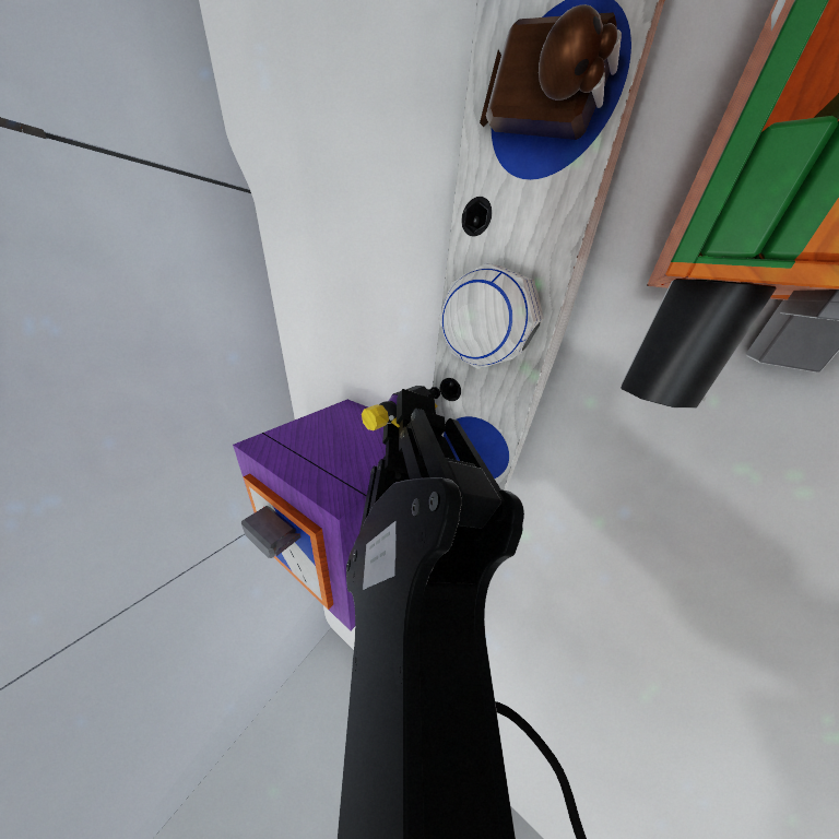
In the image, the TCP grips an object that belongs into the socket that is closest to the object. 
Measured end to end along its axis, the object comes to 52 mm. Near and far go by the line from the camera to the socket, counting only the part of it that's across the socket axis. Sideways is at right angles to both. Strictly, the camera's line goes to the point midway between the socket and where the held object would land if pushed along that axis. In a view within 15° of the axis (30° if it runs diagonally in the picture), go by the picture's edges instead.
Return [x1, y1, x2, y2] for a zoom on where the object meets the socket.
[380, 340, 490, 450]
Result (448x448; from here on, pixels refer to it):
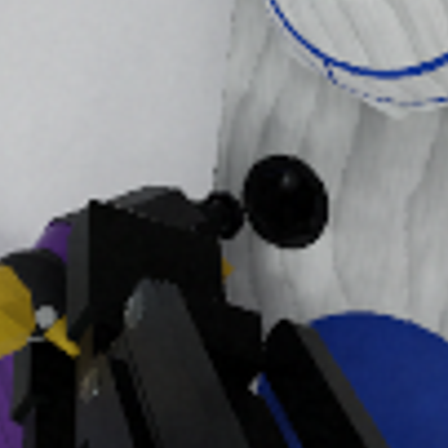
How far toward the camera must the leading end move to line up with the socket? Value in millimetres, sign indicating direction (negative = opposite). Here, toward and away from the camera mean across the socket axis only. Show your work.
Leading end at (231, 211), socket at (284, 202)
Gap along the axis ≈ 1.3 mm
Pushed straight in, it lands at (236, 208)
Its miss has a component of 45.2 px away from the camera
Scale that way ≈ 5.85 px/mm
Offset = 45.2 / 5.85 = 7.7 mm
Answer: 7.7
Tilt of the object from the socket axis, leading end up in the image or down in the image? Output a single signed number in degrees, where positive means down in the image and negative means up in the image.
4
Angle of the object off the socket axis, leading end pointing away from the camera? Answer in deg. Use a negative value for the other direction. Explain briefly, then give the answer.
If it were straight, the object would be seen about 35° from end-on
It's seen about 41° from end-on
Its back end leans 41 - 35 = 6° away from the camera, so its leading end points toward the camera
Answer: -6
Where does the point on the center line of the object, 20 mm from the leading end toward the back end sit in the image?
(139, 249)
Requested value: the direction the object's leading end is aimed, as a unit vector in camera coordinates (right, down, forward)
[0.65, -0.32, 0.69]
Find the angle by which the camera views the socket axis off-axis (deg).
33
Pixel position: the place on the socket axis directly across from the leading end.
(280, 205)
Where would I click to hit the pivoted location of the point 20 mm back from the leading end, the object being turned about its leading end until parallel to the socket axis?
(153, 254)
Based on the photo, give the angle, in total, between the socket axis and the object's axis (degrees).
7
